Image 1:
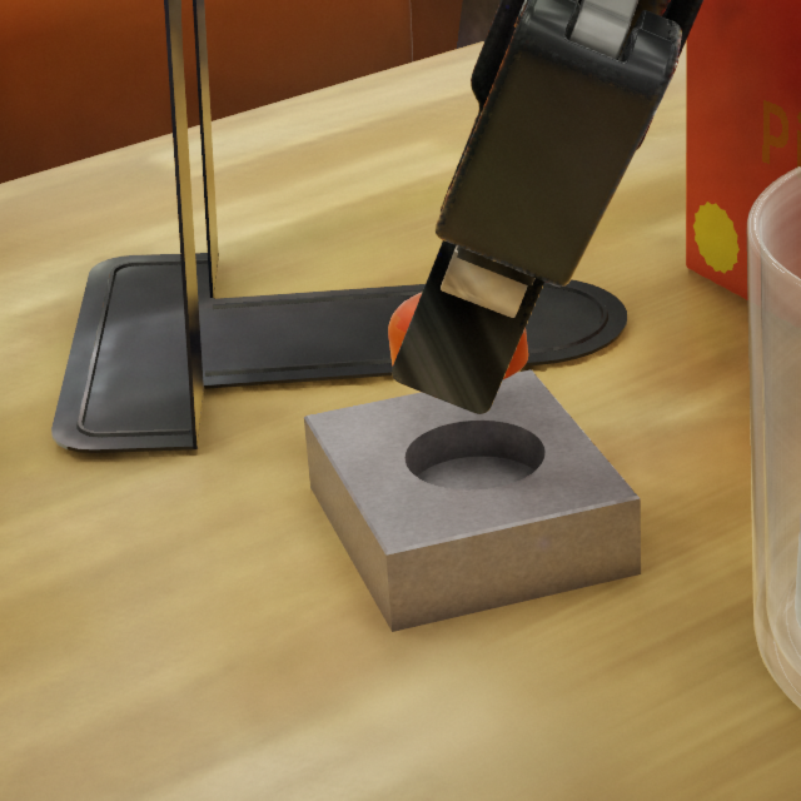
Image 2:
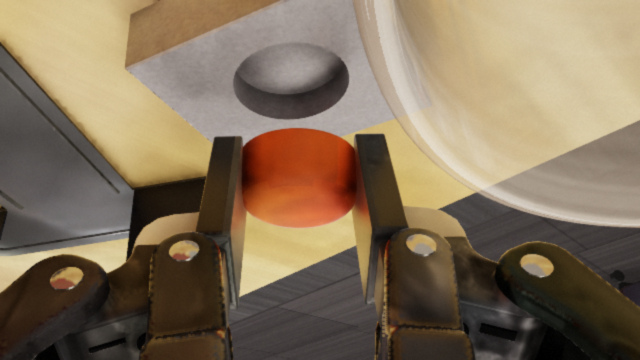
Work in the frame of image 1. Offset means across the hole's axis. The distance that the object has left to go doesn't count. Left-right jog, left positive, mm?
-2 mm
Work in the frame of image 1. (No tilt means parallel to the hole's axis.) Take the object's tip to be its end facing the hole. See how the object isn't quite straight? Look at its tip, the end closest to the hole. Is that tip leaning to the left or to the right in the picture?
Right
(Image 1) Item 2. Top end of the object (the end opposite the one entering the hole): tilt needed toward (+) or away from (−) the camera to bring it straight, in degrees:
6°
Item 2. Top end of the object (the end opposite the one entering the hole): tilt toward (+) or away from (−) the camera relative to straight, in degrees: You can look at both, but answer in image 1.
-6°
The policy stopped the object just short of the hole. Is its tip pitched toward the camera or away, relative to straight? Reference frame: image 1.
Its tip is pitched toward the camera.
